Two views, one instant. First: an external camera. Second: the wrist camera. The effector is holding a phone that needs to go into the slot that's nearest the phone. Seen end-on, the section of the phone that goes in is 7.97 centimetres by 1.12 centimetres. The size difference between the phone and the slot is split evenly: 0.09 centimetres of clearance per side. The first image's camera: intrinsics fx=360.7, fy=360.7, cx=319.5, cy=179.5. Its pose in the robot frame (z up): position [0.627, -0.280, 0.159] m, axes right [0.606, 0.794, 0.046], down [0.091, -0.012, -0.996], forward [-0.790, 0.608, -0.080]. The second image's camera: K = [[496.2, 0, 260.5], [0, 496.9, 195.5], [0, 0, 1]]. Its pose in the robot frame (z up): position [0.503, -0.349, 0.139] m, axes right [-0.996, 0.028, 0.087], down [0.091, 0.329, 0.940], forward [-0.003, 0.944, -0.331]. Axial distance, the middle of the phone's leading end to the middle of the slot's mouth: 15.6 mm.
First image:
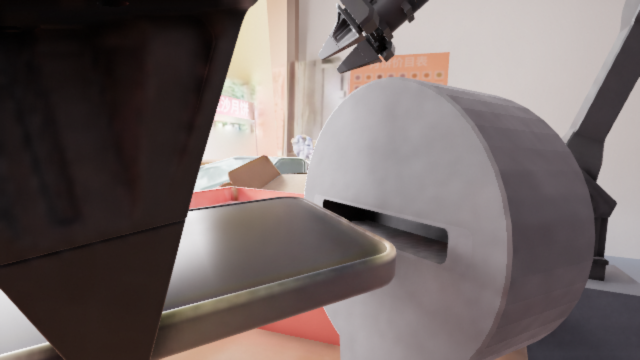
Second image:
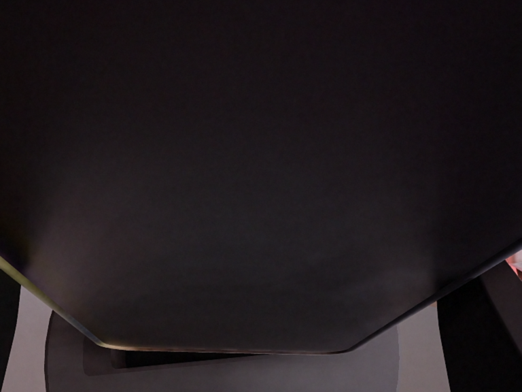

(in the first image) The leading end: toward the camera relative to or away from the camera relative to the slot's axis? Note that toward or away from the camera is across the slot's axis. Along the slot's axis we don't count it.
toward

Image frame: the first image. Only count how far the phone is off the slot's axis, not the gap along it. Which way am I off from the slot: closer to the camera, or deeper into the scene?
Closer to the camera.

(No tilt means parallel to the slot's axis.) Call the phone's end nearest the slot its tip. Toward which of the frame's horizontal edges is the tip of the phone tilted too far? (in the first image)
Toward the top edge

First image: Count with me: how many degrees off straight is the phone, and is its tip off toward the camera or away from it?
2 degrees, toward the camera.

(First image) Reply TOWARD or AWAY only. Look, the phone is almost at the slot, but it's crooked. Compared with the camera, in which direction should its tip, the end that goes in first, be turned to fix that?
AWAY

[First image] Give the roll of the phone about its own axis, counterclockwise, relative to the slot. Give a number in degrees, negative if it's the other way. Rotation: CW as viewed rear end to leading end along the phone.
-7
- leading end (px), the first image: (342, 227)
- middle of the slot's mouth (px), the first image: (371, 225)
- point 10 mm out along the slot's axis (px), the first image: (352, 226)
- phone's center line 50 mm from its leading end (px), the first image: (221, 252)
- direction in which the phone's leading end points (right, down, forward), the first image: [0.86, -0.10, 0.50]
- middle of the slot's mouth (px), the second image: (228, 338)
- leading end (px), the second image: (227, 336)
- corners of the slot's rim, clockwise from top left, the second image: (110, 330), (338, 310), (343, 346), (110, 369)
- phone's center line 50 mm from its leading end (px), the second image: (233, 298)
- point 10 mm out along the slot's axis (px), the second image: (229, 336)
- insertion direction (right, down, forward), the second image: [-0.08, 0.34, 0.94]
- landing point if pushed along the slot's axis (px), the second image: (227, 339)
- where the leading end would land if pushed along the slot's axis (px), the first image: (372, 225)
